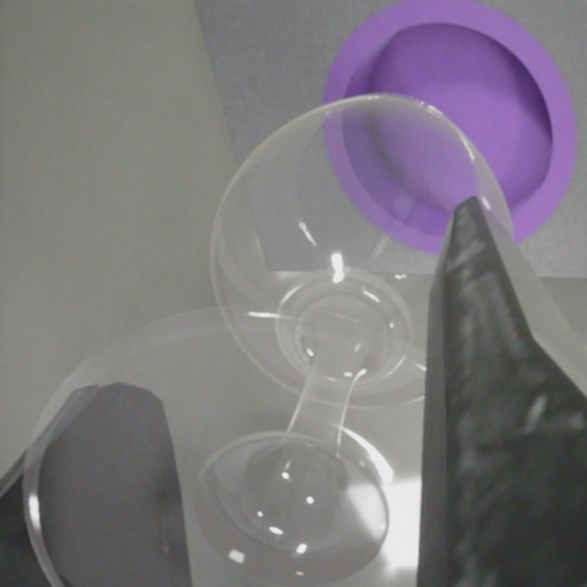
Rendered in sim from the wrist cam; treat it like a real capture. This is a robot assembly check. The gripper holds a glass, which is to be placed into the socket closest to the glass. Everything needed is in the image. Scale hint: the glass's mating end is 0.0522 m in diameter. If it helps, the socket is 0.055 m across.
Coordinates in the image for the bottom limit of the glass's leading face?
(385, 278)
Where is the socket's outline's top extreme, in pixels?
(445, 22)
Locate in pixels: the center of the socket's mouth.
(442, 138)
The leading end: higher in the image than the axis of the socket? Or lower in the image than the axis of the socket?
Lower
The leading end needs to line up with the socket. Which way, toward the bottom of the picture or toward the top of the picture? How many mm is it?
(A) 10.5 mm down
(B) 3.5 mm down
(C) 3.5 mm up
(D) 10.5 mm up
D
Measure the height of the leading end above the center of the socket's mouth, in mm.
12.9
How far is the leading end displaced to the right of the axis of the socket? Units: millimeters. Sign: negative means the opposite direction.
-10.4
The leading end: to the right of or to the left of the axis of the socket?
Left
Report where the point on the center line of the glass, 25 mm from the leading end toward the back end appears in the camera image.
(375, 225)
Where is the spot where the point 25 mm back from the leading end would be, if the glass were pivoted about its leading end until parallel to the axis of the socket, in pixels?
(342, 233)
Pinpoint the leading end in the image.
(385, 190)
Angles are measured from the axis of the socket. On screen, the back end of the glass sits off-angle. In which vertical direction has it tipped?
Up
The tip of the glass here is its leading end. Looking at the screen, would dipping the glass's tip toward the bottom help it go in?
No
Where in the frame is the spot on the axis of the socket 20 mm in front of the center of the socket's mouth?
(415, 166)
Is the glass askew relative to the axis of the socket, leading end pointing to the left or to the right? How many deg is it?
17° left
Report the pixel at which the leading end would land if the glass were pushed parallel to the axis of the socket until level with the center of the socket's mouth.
(403, 171)
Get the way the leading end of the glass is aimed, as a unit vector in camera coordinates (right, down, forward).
[0.06, -0.44, 0.90]
